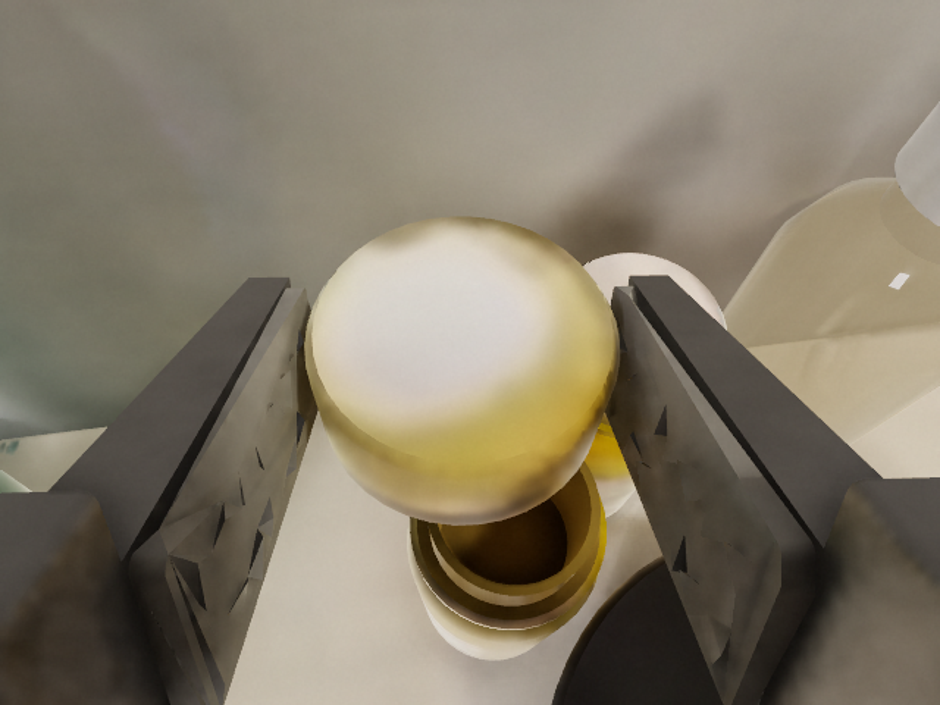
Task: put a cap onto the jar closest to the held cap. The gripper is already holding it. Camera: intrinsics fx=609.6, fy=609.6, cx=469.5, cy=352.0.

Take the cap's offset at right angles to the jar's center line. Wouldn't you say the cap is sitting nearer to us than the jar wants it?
No
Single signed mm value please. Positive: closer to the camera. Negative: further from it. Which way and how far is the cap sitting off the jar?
-4.4
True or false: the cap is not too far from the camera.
False
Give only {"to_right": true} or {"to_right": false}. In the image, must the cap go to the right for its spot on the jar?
{"to_right": true}
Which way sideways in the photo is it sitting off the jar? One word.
left
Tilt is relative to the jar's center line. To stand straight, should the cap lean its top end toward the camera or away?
toward
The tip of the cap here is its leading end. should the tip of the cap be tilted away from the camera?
yes
